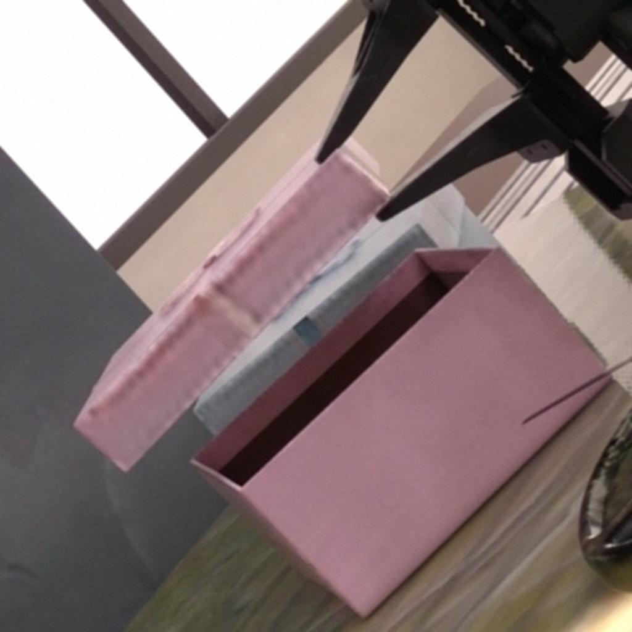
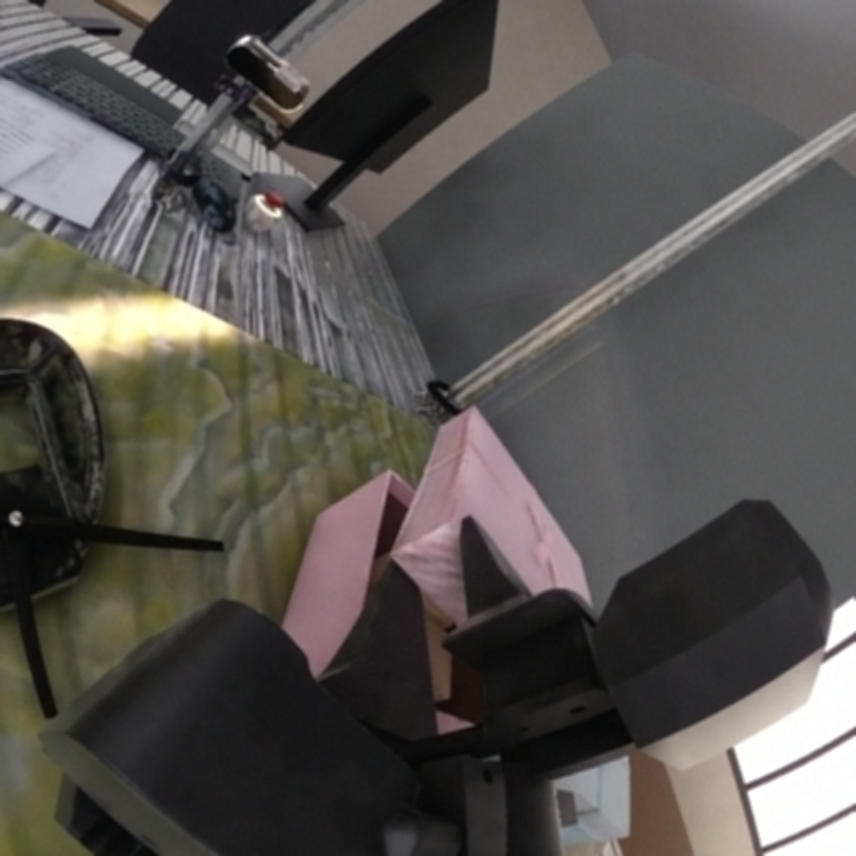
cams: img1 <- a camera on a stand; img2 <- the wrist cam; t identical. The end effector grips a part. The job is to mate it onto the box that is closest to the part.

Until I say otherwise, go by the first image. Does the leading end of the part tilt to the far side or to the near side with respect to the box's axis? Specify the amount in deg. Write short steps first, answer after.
If it were straight, the part would be seen about 83° from end-on
It's seen about 85° from end-on
Its tail end leans 85 - 83 = 2° to the far side, so its leading end points to the near side
Final answer: near side, 2 deg

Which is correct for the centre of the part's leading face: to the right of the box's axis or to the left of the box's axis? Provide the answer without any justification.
left

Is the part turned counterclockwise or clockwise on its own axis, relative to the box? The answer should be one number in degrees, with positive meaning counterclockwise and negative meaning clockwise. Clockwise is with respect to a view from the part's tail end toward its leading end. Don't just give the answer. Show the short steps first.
Across its leading end, its midline runs from (141, 433) to (387, 178)
Matched to the box, that would run from (141, 438) to (382, 177)
So it's rolled about 14° clockwise
Final answer: -14

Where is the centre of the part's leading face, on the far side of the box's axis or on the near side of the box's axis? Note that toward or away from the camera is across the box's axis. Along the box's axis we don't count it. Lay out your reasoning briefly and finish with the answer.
The first image: leading end at (263, 307), box at (334, 360)
The second image: leading end at (500, 569), box at (455, 610)
Let g be the gap along the axis, d the offset away from the first image's camera, and s the offset to the right in the first image
s ≈ -7.2 mm
In the first image it looks 37.3 mm out along the axis: 0.99 g + 0.17 d = 37.3
In the second image it looks -11.8 mm across the axis (down is positive): 0.73 d + 0.69 s = -11.8
Solving: g = 39.3 mm, d = -9.4 mm
Final answer: near side

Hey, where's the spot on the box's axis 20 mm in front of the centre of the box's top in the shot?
(303, 326)

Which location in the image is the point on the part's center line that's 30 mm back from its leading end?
(212, 259)

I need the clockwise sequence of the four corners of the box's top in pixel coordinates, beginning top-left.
(188, 461), (416, 246), (499, 245), (236, 493)

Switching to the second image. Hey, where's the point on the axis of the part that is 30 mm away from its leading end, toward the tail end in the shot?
(544, 546)

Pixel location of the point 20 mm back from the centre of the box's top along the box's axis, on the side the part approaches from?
(482, 599)

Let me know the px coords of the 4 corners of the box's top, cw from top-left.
(389, 466), (511, 575), (523, 745), (346, 672)

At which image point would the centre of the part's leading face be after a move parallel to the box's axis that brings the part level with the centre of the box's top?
(447, 593)

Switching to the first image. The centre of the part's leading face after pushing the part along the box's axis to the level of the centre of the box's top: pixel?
(324, 374)

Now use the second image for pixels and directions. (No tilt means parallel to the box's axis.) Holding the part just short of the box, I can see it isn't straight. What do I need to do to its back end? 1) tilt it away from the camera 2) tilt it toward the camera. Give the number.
2

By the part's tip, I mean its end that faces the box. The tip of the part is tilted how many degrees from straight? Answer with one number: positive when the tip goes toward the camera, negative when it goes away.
+5°
